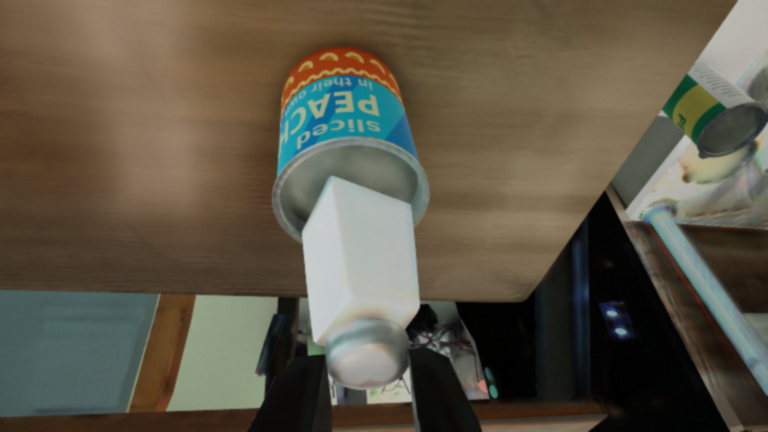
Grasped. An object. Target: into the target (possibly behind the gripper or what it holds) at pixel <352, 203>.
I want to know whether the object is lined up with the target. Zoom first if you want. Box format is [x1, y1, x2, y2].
[230, 62, 600, 432]
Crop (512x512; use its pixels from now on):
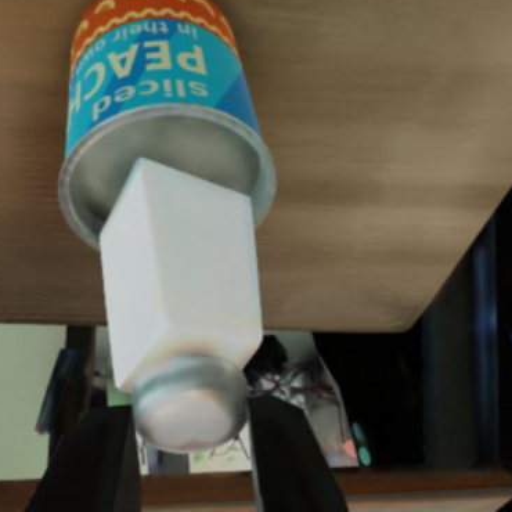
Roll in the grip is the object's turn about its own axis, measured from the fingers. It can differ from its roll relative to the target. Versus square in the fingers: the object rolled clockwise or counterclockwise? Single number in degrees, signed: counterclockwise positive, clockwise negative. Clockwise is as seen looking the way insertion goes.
-33
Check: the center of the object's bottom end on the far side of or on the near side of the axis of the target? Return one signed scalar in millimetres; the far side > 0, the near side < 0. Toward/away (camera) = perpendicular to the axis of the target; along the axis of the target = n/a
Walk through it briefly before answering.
Leading end at [172, 216], target at [169, 195]
Gap along the axis ≈ 5.3 mm
Pushed straight in, it lands at [171, 204]
Its miss has a component of 8.8 px to the far side
Scale that way ≈ 2.3 px/mm
Offset = 8.8 / 2.3 = 3.8 mm
=> 3.8
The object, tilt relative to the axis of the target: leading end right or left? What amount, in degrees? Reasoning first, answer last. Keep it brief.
Leading end at [172, 216]
50 mm back along its center line: [187, 344]
If it were straight, that would be at [187, 357]
The difference has a component of 1.9 px right
At about 4.01 px/mm, that's 1.9 / 4.01 = 0.5 mm
Its rear end leans asin(0.5 / 50) = 1° that way, so its leading end points left
=> 1° left
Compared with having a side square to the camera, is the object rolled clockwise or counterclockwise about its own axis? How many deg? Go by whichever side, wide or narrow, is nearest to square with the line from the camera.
32° clockwise
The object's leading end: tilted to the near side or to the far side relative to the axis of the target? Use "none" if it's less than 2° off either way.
Far side
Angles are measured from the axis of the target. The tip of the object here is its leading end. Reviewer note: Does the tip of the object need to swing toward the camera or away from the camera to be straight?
The tip needs to swing 6° toward the camera.
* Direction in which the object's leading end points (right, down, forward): [-0.12, -0.63, 0.77]
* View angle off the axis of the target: 44°
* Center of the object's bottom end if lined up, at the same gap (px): [170, 207]
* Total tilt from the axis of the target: 6°
